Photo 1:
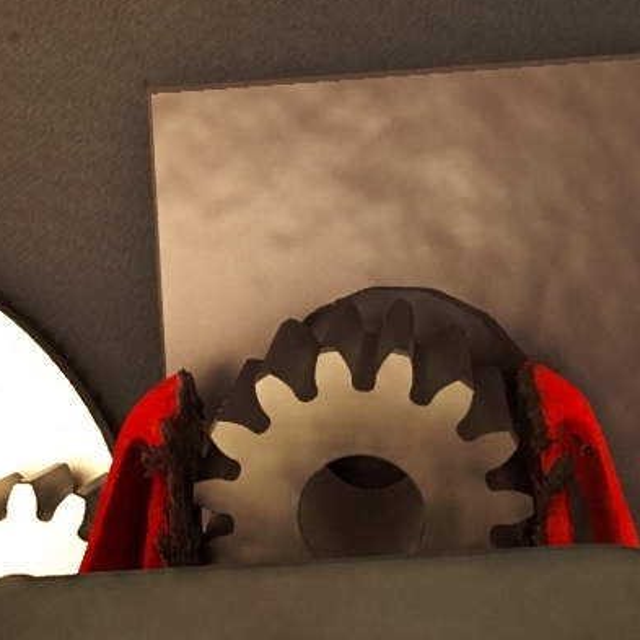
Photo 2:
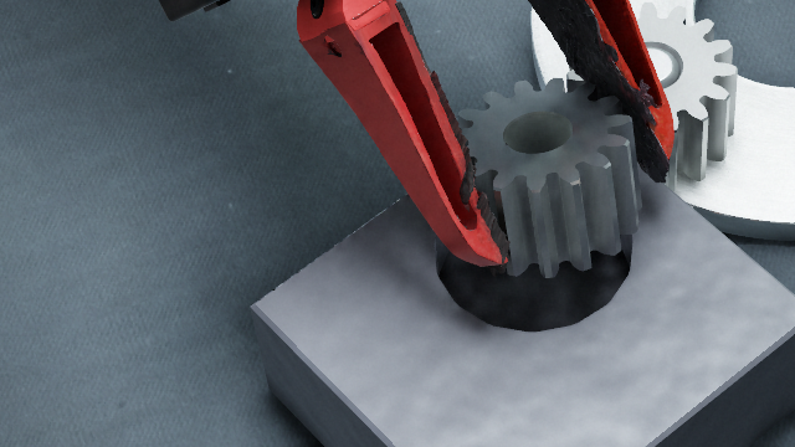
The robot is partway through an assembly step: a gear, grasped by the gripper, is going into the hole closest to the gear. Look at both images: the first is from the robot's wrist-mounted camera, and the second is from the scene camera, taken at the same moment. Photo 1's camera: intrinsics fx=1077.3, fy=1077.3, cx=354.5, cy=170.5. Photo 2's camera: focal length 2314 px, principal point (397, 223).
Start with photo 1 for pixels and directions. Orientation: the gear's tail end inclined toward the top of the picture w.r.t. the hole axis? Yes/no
No
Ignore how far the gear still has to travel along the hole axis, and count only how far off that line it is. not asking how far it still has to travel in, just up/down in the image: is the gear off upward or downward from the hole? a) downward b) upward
b
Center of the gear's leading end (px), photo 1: (370, 438)
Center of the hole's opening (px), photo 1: (399, 438)
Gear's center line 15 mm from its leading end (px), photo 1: (365, 480)
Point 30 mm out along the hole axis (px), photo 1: (417, 462)
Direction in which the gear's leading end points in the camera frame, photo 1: [0.06, -0.13, 0.99]
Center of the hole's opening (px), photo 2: (533, 248)
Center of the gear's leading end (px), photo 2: (550, 219)
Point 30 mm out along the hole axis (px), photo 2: (529, 171)
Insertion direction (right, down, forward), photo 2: [0.08, 0.58, 0.81]
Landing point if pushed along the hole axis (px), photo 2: (551, 239)
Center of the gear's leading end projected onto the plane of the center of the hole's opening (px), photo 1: (368, 433)
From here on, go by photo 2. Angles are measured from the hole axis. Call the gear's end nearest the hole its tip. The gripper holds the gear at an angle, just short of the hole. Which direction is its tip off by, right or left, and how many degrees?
Right, 5 degrees
